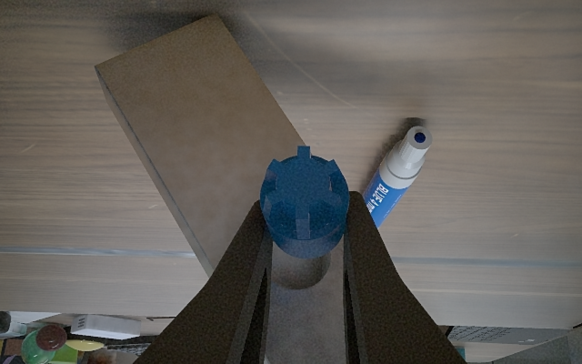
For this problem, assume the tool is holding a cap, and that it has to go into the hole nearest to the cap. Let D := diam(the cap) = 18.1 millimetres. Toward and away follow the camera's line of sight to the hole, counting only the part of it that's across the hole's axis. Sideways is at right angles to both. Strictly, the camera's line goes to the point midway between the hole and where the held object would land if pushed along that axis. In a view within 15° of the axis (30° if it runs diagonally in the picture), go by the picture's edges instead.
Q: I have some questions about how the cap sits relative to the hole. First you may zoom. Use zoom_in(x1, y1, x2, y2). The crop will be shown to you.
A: zoom_in(170, 144, 390, 364)
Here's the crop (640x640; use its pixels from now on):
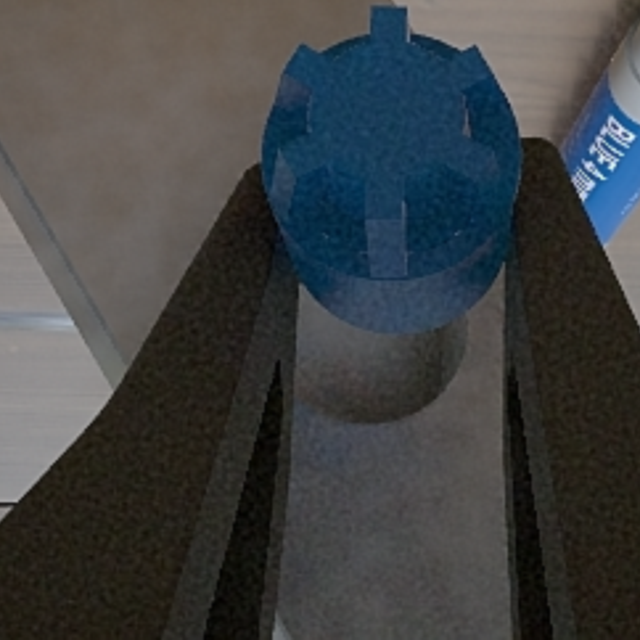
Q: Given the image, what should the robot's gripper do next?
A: Tilt the cap's rear end 7 deg to the right and 6 deg away from the viewer, pivoting on its leading end. Then slide it straight in.
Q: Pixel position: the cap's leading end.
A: (397, 225)
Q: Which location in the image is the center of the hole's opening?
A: (364, 320)
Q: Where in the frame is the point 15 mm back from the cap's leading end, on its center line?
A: (392, 171)
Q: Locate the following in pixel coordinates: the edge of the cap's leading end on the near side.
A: (359, 329)
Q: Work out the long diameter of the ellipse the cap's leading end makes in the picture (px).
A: 224
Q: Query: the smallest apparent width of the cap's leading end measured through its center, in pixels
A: 215
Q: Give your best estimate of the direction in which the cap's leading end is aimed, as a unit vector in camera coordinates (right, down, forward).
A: [0.05, 0.32, 0.95]
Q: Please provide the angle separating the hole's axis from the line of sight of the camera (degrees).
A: 17
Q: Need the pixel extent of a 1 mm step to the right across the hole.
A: 10.7
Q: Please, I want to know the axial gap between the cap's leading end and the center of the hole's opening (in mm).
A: 27.6
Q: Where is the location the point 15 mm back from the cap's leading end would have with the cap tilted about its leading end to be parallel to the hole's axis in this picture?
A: (423, 160)
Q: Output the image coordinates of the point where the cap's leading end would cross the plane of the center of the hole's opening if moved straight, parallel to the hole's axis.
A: (362, 318)
